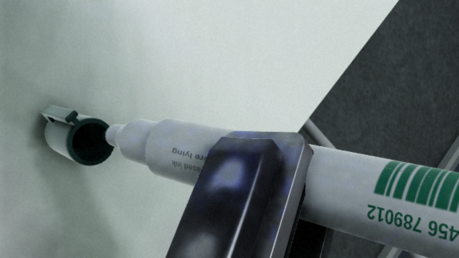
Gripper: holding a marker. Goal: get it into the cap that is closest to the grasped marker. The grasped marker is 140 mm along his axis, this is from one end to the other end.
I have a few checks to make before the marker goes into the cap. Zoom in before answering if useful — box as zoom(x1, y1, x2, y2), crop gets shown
zoom(40, 70, 170, 200)
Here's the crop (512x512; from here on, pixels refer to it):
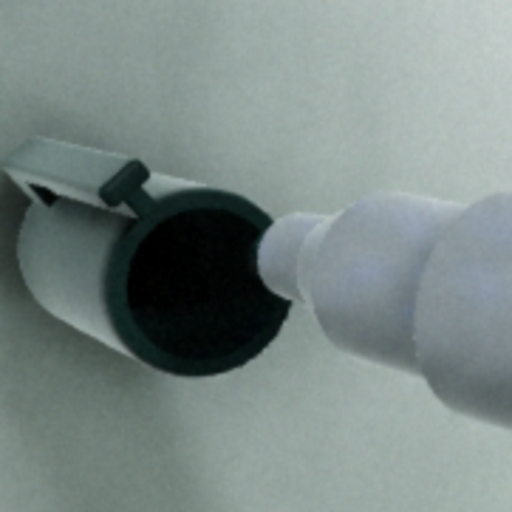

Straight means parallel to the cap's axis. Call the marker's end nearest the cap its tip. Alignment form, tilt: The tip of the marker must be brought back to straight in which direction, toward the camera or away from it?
The tip must be brought back 16.3° away from the camera.

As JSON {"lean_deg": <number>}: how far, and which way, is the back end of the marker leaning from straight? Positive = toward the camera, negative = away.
{"lean_deg": -16.3}
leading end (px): [263, 247]
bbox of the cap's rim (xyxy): [126, 207, 278, 360]
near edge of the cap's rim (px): [130, 260]
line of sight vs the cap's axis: 18.9°
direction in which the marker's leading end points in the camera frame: [-0.76, -0.14, 0.63]
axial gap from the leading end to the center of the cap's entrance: 13.2 mm
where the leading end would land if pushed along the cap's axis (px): [213, 233]
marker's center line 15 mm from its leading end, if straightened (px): [329, 266]
